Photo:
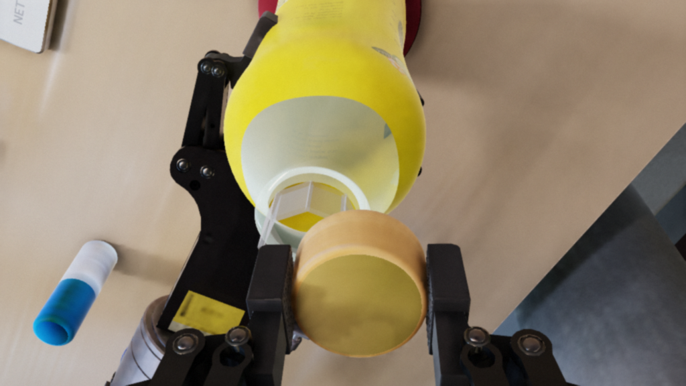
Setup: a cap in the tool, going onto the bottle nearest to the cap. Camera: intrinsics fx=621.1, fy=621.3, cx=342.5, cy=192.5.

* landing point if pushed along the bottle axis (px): (360, 244)
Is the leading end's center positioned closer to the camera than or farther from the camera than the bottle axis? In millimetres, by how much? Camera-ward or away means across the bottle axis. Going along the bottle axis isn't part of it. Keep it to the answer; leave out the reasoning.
closer, 3 mm
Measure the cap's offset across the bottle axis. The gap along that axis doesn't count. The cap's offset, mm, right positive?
13 mm
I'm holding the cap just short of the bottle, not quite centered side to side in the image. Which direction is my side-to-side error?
Rightward.
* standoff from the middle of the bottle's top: 8 mm
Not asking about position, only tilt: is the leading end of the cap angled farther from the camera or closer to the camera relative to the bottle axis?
farther
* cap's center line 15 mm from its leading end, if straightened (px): (359, 308)
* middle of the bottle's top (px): (308, 249)
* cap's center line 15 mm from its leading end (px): (358, 303)
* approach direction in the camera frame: [0.04, -0.53, 0.85]
